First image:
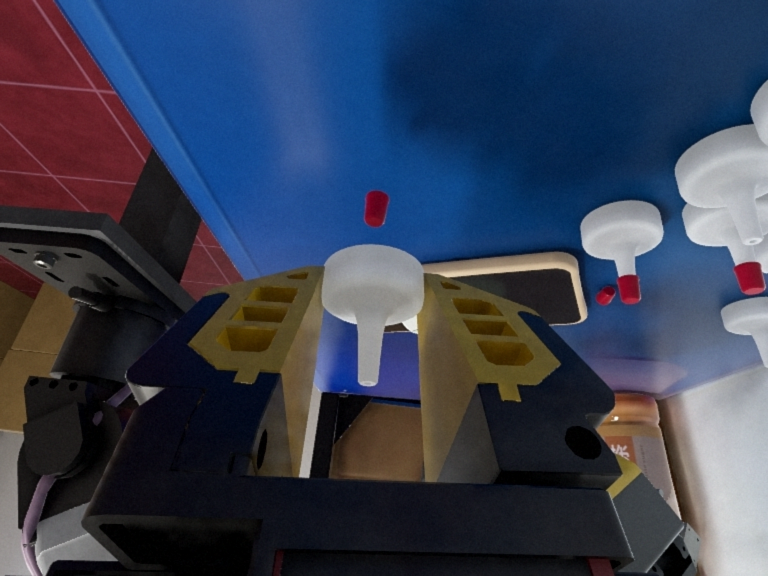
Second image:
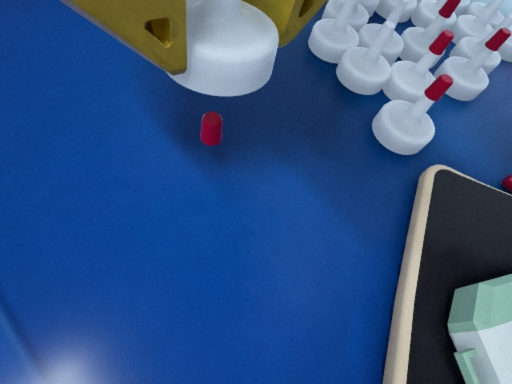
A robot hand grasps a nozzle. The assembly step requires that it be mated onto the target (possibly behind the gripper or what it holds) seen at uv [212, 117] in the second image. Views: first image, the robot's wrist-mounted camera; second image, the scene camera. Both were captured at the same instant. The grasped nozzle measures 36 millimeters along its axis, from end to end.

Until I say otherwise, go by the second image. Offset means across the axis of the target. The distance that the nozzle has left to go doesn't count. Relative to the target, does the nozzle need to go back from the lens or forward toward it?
Forward toward the lens, 2.9 mm.
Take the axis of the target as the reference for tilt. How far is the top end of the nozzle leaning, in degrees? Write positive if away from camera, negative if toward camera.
+6°
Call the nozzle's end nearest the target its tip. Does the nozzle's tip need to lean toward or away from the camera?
It needs to lean away from the camera.
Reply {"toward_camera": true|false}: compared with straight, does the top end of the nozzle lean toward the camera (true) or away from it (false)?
{"toward_camera": false}
